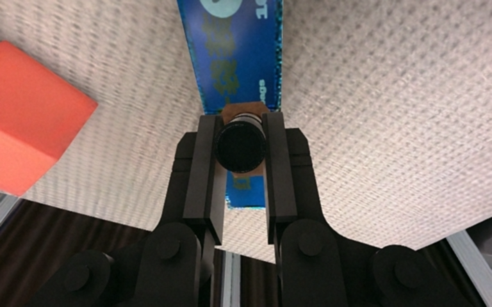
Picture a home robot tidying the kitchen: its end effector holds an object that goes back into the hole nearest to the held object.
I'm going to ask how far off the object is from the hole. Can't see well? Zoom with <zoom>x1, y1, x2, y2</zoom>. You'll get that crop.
<zoom>140, 0, 330, 190</zoom>
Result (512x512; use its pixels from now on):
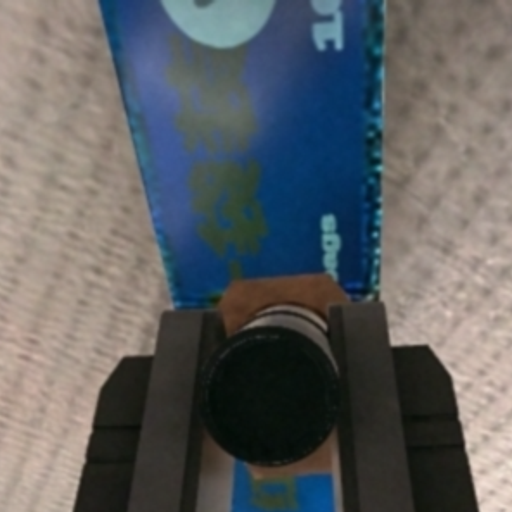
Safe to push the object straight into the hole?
Not yet. Tilt the object's back end 3° right and 26° to the far side, pivoting on its leading end. Move the object 2.1 mm to the far side. Then push it straight in.
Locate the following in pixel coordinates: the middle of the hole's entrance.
(285, 355)
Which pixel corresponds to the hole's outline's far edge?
(279, 301)
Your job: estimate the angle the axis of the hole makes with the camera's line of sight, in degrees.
21
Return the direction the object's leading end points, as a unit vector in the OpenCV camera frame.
[0.04, -0.17, 0.98]
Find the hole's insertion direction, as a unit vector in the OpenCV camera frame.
[0.04, 0.27, 0.96]
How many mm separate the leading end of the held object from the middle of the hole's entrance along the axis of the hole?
5.0 mm
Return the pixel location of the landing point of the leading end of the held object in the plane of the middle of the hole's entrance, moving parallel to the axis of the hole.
(287, 366)
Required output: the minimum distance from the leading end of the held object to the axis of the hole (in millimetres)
2.1
